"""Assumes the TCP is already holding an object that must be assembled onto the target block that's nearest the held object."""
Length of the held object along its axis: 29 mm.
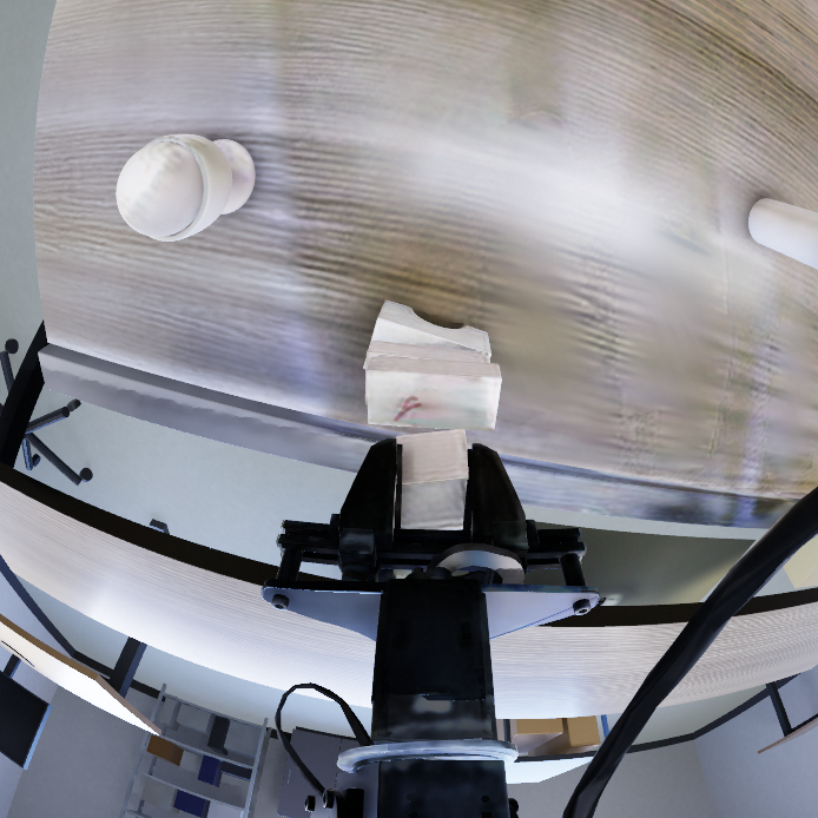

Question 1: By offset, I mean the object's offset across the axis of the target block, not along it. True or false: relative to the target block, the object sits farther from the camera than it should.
True
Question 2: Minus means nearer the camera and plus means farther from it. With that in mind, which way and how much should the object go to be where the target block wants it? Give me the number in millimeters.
-13.0 mm
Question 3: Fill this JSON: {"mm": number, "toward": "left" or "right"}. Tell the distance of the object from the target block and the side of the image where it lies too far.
{"mm": 2.4, "toward": "right"}
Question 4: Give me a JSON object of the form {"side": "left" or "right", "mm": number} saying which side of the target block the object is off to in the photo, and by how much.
{"side": "right", "mm": 2.4}
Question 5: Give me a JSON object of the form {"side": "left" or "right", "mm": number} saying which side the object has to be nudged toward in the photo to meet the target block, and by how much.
{"side": "left", "mm": 2.4}
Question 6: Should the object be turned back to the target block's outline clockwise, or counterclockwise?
clockwise
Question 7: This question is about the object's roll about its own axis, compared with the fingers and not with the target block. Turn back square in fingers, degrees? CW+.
+11°
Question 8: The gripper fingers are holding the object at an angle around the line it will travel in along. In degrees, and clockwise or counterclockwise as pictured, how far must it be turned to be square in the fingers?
11 degrees, clockwise
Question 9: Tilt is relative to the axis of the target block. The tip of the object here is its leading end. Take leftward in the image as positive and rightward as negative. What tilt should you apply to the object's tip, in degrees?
-2°
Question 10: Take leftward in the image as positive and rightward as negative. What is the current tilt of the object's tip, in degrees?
2°
